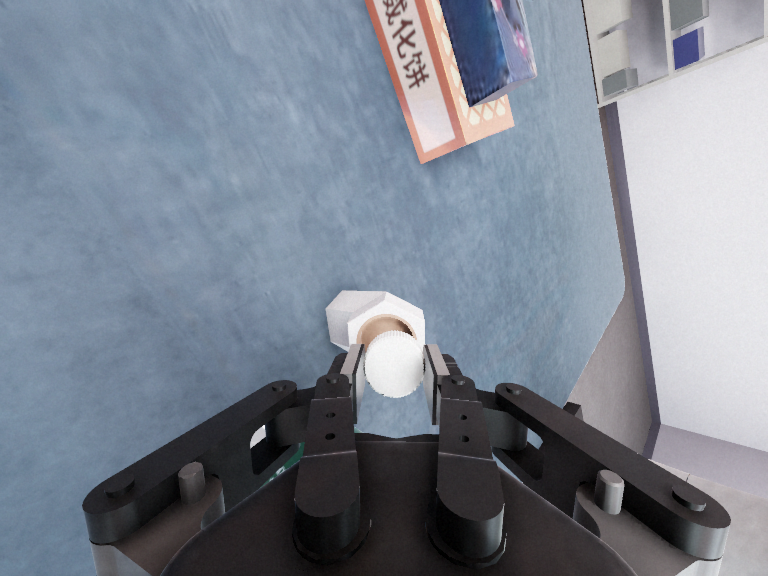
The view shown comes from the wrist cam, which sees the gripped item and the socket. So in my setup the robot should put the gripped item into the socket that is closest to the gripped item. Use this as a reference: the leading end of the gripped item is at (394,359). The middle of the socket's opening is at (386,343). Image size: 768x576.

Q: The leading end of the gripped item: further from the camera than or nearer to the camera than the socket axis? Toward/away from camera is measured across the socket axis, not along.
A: Nearer
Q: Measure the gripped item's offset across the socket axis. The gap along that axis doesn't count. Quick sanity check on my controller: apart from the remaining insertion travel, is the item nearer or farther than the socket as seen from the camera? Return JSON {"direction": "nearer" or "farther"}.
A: {"direction": "nearer"}
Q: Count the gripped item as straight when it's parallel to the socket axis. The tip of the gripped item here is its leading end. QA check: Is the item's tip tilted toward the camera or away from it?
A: The tip is tilted 10° away from the camera.
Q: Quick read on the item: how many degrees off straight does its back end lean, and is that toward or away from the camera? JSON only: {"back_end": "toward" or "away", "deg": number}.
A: {"back_end": "toward", "deg": 10}
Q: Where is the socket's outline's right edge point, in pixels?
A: (413,346)
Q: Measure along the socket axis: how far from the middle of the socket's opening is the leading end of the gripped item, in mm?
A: 23.4 mm
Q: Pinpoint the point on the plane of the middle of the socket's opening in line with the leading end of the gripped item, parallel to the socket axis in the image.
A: (395,342)
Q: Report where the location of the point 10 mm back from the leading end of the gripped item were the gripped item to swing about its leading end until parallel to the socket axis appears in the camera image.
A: (393,368)
